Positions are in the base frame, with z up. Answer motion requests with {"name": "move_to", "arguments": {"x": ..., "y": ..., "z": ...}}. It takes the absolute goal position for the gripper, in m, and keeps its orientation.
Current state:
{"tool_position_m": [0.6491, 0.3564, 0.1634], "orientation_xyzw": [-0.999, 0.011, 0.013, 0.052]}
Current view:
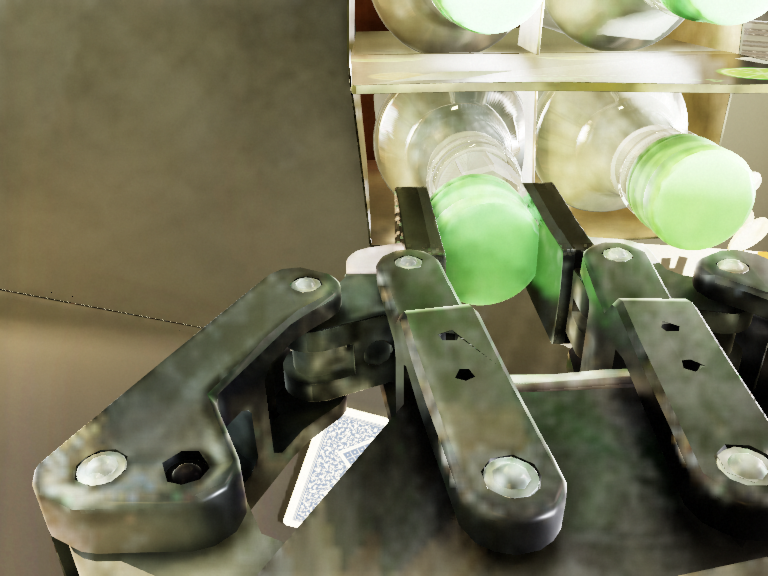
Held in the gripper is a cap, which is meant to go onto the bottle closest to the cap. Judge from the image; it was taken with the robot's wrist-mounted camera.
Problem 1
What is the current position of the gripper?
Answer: [0.6491, 0.3564, 0.1634]

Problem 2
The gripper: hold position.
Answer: {"name": "move_to", "arguments": {"x": 0.6491, "y": 0.3564, "z": 0.1634}}
